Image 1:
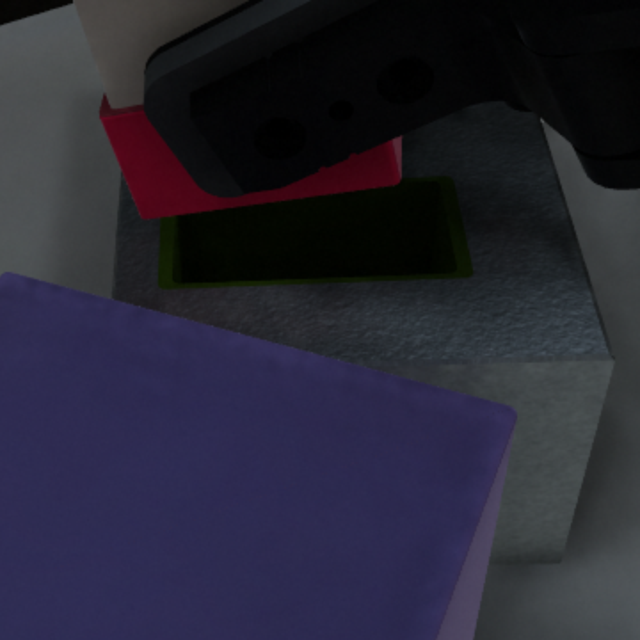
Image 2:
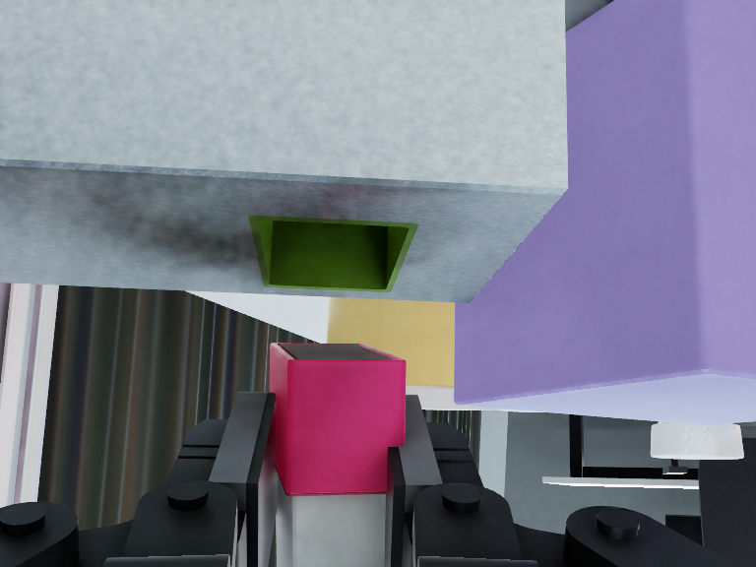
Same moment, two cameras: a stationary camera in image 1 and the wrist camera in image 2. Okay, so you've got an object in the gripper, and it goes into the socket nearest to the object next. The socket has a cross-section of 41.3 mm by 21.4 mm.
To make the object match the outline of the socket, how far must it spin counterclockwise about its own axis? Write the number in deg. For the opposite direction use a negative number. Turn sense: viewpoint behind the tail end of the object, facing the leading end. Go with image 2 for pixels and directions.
7

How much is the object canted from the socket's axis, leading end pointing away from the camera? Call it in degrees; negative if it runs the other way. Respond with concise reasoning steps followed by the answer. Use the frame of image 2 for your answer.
If it were straight, the object would be seen about 81° from end-on
It's seen about 94° from end-on
Its tail end leans 94 - 81 = 13° farther from the camera, so its leading end points closer to the camera
Final answer: -13

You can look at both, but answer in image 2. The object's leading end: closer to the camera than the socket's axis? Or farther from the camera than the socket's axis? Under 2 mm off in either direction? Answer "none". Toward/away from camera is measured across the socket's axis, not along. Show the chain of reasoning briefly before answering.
Image 2: leading end at [331, 350], socket at [330, 259]
Image 1: leading end at [270, 163], socket at [308, 231]
Let g be the gap along the axis, d the offset away from image 2's camera, and s the offset to the right in image 2
s ≈ 0.7 mm
In image 2 it looks 14.9 mm out along the axis: 0.97 g + 0.25 d = 14.9
In image 1 it looks -5.6 mm across the axis (right is positive): -1.0 d + 0.08 s = -5.6
Solving: g = 13.9 mm, d = 5.7 mm
Final answer: farther
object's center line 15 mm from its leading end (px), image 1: [245, 80]
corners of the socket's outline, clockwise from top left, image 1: [174, 193], [439, 180], [458, 273], [172, 284]
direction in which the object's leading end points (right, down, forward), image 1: [0.34, 0.65, 0.68]
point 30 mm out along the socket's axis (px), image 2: [322, 448]
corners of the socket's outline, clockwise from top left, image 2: [256, 219], [409, 227], [385, 290], [269, 284]
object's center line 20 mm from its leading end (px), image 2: [328, 472]
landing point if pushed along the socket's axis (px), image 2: [334, 268]
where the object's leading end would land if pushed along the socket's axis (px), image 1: [271, 236]
